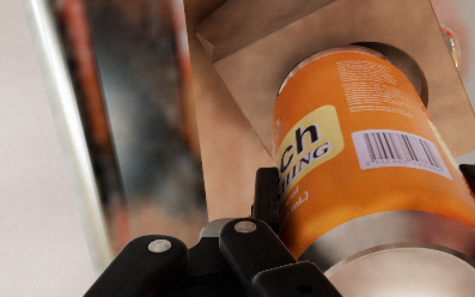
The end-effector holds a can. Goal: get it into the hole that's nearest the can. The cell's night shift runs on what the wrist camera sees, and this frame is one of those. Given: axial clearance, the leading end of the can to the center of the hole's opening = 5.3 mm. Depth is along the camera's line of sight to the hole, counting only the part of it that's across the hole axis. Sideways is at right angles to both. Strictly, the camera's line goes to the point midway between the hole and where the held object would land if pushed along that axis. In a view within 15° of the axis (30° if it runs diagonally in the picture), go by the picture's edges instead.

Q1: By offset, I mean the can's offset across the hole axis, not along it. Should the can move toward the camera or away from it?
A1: away
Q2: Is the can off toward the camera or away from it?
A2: toward
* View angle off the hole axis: 31°
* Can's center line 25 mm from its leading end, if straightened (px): x=352, y=139
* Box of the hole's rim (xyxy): [293, 41, 428, 160]
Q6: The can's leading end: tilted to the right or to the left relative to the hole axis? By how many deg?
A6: 1° right
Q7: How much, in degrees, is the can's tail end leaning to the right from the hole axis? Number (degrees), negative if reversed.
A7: -1
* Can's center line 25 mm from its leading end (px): x=350, y=138
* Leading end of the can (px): x=341, y=105
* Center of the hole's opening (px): x=360, y=104
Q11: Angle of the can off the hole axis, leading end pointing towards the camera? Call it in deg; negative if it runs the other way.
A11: -1
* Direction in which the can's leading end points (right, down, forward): [0.01, -0.47, 0.88]
